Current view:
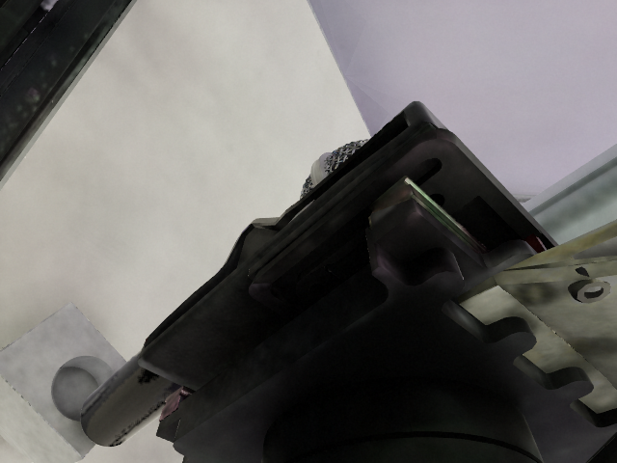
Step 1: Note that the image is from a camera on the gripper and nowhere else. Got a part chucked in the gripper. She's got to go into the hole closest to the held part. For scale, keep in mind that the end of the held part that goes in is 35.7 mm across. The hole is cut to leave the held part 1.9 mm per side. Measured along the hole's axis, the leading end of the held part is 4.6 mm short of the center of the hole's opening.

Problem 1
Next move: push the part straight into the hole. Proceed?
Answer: Not yet. Swing the part's rear end 7 degrees toward the bottom of the picture and 2 degrees to the near side, pivoting on its leading end. Shift the part 22.7 mm toward the top of the picture and 2.6 mm to the near side. Then slide it straight in.
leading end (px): (109, 417)
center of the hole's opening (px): (86, 387)
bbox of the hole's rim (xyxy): [51, 355, 117, 421]
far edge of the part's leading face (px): (132, 402)
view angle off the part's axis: 31 degrees
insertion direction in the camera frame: [-0.73, 0.47, 0.50]
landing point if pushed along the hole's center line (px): (105, 418)
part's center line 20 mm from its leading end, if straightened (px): (126, 408)
